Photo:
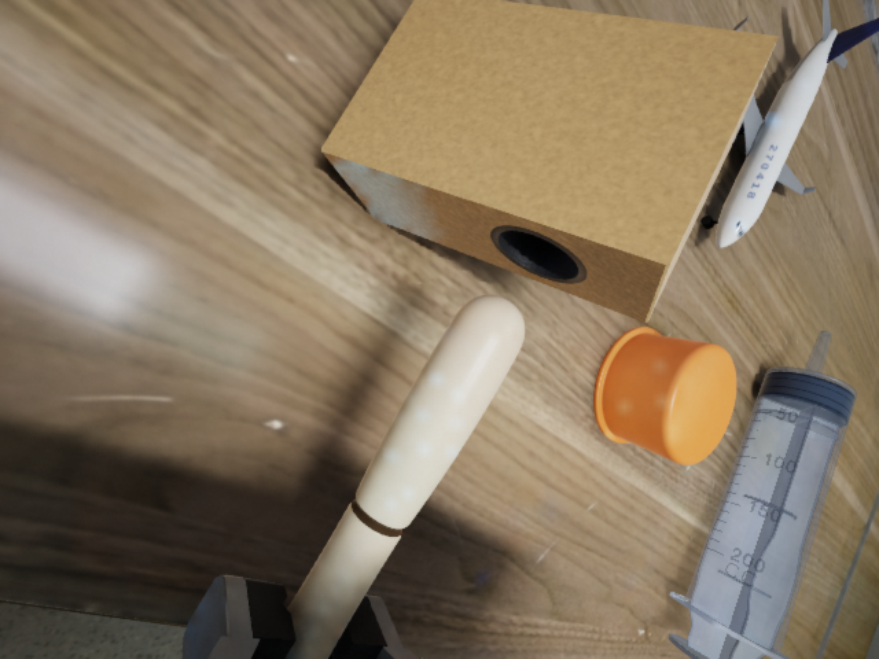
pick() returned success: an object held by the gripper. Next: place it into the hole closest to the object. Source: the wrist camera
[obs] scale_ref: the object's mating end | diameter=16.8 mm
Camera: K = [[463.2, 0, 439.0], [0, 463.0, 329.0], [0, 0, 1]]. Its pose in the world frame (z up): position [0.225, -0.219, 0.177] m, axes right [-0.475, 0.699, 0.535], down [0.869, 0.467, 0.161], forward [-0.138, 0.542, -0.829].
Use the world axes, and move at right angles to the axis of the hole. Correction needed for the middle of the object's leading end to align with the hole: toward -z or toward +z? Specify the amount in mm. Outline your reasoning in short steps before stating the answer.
Move to the right ≈ 1.4 mm, along [0.00, 0.77, 0.63]
Move away from the viewer ≈ 5.6 mm, along [0.00, 0.63, -0.77]
z: 1.4 × 0.63 + 5.6 × -0.77 = -3.4 mm
=> -z, 3.4 mm
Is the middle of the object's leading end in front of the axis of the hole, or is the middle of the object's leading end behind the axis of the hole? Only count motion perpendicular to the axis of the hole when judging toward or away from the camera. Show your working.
Leading end at x=507, y=300, hole at x=537, y=256
Gap along the axis ≈ 14.5 mm
Pushed straight in, it lands at x=536, y=245
Its miss has a component of 9.2 px toward the viewer
Scale that way ≈ 1.64 px/mm
Offset = 9.2 / 1.64 = 5.6 mm
=> In front
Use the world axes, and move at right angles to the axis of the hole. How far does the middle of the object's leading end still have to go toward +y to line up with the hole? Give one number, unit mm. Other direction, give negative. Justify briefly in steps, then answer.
Move to the right ≈ 1.4 mm, along [0.00, 0.77, 0.63]
Move away from the viewer ≈ 5.6 mm, along [0.00, 0.63, -0.77]
y: 1.4 × 0.77 + 5.6 × 0.63 = 4.6 mm
=> 4.6
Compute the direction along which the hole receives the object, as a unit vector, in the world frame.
[-1.00, 0.00, 0.00]
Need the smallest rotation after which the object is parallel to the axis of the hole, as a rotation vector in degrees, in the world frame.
[0, -8, -3]
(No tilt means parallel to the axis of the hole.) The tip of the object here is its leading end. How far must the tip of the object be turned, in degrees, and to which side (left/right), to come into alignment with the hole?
3 degrees, left
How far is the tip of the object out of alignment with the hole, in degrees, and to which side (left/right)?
3 degrees, right
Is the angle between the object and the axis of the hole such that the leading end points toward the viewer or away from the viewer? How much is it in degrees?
Toward, 8°
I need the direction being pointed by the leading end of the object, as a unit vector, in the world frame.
[-0.99, -0.05, 0.14]
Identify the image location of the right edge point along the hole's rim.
x=577, y=276
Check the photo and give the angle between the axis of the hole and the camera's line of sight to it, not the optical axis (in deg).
69°
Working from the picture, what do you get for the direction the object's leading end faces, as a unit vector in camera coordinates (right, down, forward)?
[0.51, -0.86, -0.01]
